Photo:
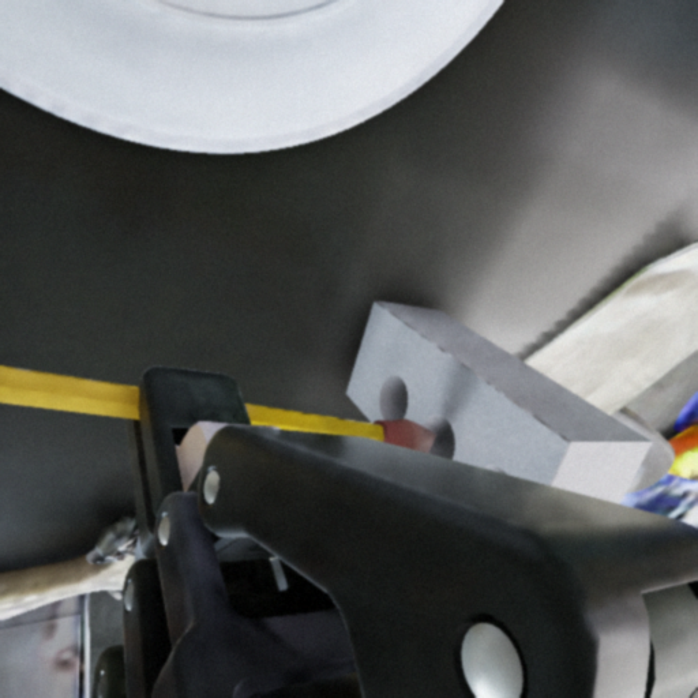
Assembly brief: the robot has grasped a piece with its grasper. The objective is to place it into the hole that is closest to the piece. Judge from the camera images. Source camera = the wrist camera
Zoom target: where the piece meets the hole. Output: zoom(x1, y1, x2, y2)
zoom(290, 360, 470, 540)
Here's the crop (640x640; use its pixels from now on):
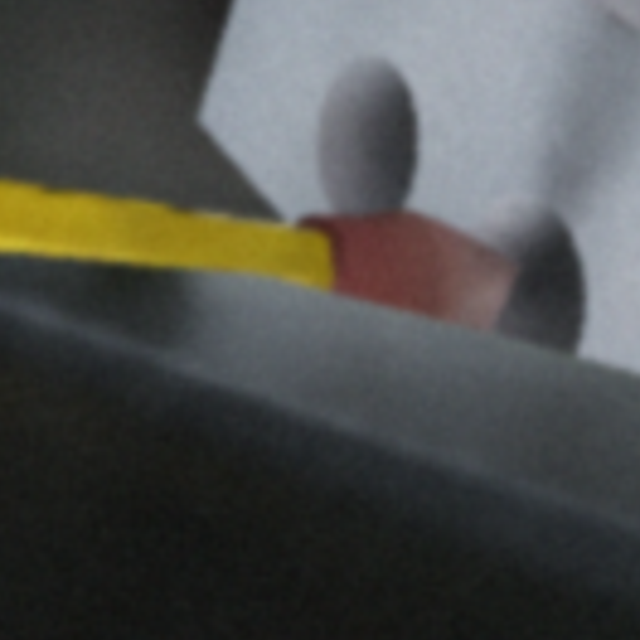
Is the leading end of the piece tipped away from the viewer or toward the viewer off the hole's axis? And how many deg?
5 degrees away
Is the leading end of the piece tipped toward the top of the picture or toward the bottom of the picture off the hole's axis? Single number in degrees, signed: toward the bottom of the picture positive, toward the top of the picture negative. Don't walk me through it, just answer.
6
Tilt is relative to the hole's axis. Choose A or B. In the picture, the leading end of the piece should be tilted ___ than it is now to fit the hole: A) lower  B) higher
B
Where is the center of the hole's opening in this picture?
[518, 295]
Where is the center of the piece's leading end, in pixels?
[499, 298]
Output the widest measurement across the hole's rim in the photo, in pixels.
205
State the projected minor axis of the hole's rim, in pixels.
129
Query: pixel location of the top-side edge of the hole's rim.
[515, 193]
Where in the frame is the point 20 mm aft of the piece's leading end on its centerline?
[320, 273]
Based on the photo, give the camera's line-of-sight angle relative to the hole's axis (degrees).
51
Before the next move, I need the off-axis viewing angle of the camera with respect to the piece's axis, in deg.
47
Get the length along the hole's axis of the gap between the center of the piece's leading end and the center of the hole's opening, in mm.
2.4
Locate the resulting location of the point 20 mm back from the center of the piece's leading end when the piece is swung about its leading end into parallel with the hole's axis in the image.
[307, 298]
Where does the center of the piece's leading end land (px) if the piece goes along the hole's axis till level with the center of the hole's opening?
[521, 298]
